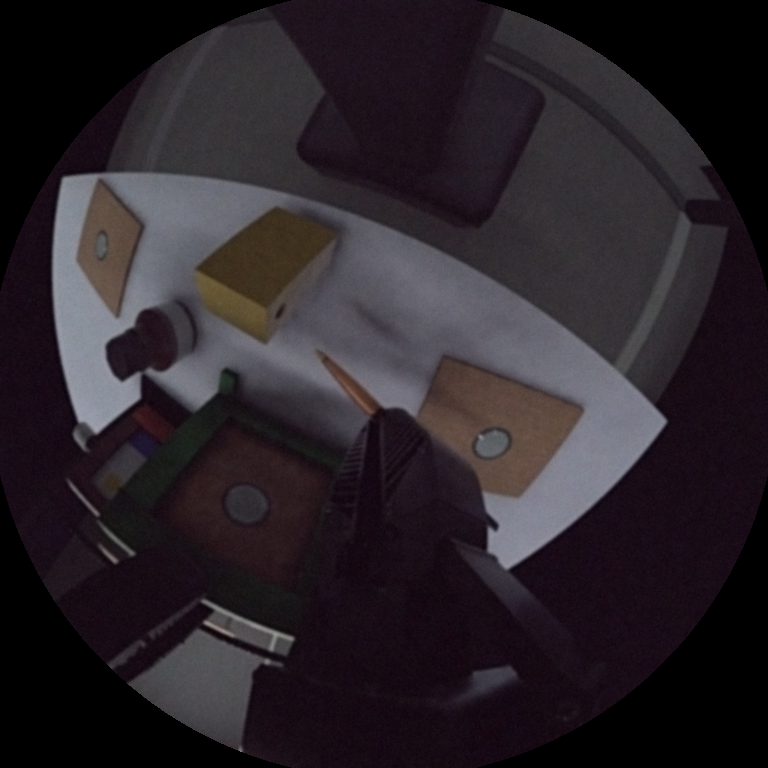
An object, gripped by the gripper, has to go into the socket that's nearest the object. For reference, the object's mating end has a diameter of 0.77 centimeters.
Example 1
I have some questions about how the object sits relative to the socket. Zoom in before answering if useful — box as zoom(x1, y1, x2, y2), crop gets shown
zoom(260, 290, 380, 410)
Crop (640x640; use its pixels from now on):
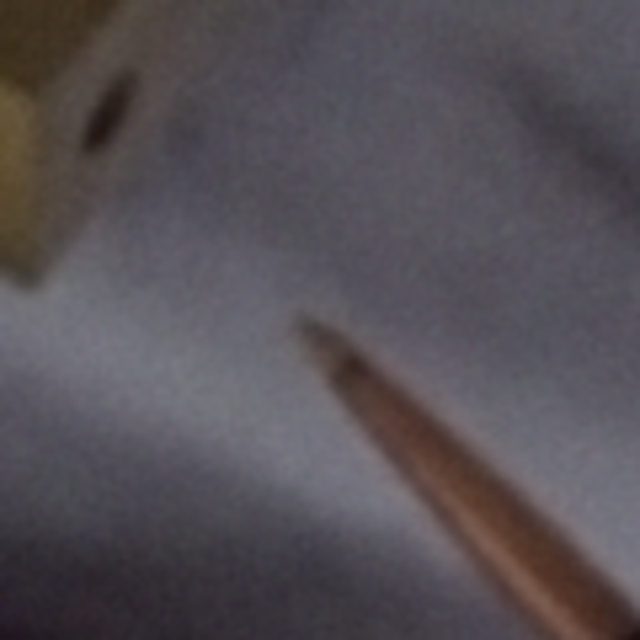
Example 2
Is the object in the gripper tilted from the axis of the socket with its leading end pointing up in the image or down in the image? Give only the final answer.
Up
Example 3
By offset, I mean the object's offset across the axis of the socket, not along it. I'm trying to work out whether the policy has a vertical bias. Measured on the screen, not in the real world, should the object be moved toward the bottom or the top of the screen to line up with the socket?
Top
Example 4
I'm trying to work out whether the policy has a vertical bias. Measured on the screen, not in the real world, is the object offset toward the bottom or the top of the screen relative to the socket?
Bottom
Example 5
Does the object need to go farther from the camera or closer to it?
Closer to the camera, by 7 mm.
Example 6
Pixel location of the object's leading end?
(295, 317)
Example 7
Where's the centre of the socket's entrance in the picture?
(110, 113)
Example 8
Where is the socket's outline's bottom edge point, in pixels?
(85, 157)
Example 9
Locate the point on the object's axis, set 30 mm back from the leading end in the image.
(528, 557)
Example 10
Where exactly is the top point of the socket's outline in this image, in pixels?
(135, 70)
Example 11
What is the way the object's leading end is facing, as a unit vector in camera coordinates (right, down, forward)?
[-0.69, -0.71, -0.13]
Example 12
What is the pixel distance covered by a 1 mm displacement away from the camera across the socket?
3.4
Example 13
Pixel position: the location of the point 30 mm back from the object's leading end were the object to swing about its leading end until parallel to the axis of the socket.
(586, 480)
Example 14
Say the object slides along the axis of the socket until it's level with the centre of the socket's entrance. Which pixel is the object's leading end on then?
(86, 199)
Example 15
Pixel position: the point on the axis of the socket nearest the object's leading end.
(329, 235)
